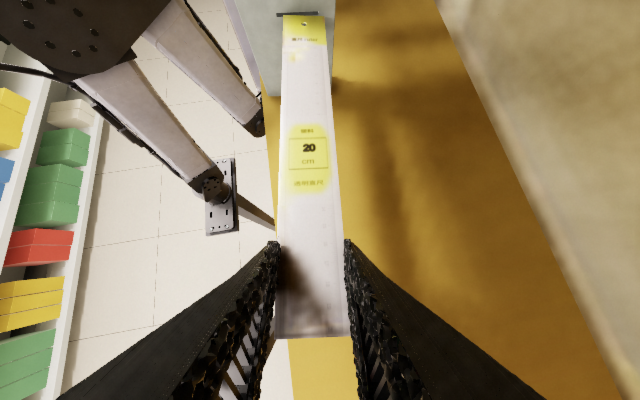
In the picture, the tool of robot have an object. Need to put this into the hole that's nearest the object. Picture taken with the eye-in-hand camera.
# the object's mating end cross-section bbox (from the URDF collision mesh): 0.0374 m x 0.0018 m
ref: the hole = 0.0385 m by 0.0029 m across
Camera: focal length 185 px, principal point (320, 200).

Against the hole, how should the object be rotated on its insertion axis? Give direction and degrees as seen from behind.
Anticlockwise 3°

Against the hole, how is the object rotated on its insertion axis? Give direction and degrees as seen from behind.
Clockwise 3°

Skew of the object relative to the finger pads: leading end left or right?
Left

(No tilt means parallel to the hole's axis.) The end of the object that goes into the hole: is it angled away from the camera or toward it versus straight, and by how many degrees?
Away from the camera, 4°

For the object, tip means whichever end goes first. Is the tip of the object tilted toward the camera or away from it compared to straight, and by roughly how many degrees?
Away from the camera, 4°
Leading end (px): (303, 16)
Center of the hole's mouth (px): (297, 14)
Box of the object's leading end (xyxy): [283, 15, 324, 17]
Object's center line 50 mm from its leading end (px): (304, 53)
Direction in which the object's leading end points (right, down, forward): [-0.05, -0.94, 0.33]
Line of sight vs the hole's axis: 29 degrees
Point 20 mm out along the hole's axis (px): (297, 29)
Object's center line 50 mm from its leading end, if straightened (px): (305, 57)
